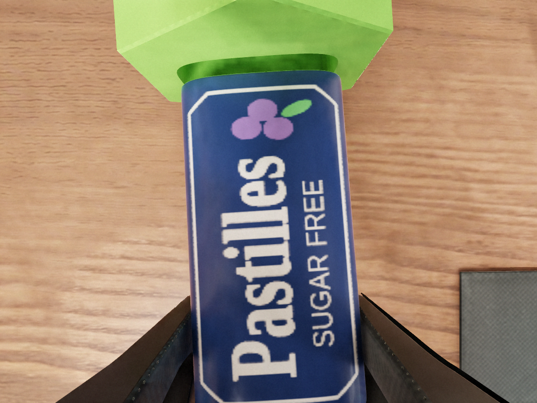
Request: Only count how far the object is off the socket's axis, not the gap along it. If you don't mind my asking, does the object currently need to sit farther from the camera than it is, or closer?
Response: farther
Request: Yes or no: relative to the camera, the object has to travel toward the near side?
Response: No
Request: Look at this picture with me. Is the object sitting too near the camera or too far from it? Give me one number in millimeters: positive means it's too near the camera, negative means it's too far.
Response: +2 mm
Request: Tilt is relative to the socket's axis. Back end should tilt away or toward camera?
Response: away
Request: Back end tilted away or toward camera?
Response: toward
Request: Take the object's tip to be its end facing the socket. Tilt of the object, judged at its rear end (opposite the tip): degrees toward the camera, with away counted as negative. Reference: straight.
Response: 4°
